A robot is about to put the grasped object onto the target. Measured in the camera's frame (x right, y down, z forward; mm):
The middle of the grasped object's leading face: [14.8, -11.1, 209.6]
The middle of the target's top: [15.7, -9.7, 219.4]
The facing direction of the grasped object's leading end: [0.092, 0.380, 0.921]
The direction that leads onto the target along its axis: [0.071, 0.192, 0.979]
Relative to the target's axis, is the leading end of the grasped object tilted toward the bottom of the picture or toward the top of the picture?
Down
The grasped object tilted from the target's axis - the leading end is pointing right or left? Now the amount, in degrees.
Right, 1°
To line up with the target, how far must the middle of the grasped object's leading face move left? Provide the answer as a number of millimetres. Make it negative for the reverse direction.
-0.2
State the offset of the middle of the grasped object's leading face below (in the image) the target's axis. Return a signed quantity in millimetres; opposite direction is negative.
+0.5
